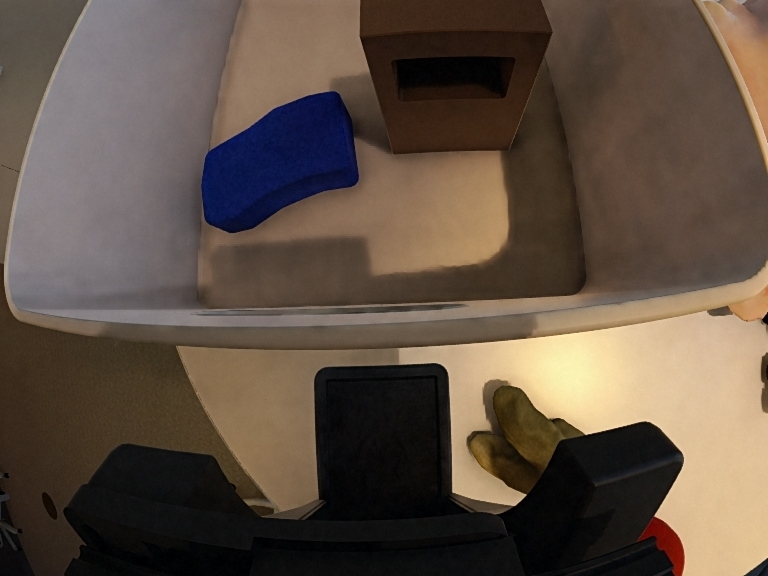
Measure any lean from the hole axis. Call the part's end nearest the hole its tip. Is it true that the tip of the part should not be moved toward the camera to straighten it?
No
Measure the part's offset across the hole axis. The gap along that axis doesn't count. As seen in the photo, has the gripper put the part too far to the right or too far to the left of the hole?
It has put it too far to the left.
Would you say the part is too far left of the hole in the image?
Yes
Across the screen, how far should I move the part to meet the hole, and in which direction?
36.9 mm to the right
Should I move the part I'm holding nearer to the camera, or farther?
I should move it nearer.
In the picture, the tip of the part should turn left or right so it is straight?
right
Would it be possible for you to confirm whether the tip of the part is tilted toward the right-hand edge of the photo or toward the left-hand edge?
It is tilted toward the left-hand edge.
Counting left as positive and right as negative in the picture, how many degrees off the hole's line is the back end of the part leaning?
-2.1°
